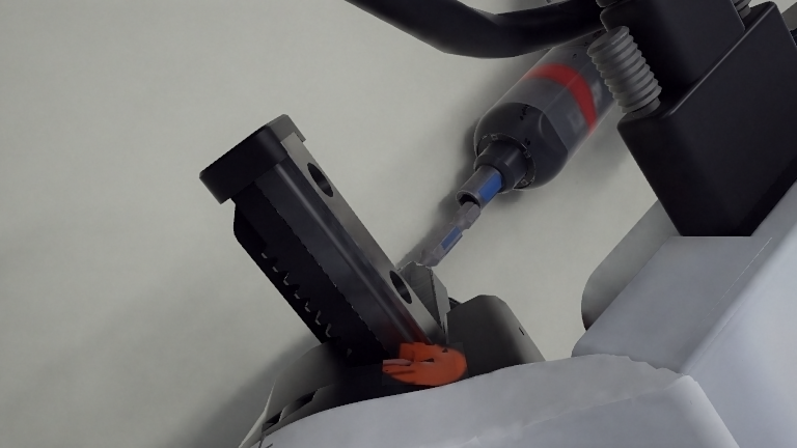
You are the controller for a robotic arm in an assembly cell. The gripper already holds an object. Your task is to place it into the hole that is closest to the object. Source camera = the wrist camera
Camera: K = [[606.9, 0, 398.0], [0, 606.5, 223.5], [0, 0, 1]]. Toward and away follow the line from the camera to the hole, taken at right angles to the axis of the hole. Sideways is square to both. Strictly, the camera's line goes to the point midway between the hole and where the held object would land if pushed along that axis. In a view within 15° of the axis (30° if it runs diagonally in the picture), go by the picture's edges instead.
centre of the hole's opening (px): (468, 202)
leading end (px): (473, 208)
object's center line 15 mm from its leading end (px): (448, 236)
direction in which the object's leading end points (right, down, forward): [0.60, -0.61, 0.52]
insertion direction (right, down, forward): [0.60, -0.61, 0.52]
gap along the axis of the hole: 1.5 mm
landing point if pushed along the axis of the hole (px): (476, 205)
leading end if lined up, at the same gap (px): (465, 205)
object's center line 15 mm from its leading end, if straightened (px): (448, 236)
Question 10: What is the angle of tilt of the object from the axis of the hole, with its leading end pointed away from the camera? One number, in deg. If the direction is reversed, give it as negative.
0
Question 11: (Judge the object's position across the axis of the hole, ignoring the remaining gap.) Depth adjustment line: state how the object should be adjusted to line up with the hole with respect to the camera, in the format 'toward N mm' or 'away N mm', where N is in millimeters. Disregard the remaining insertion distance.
away 1.7 mm
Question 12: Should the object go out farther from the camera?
Yes
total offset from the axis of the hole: 3.1 mm
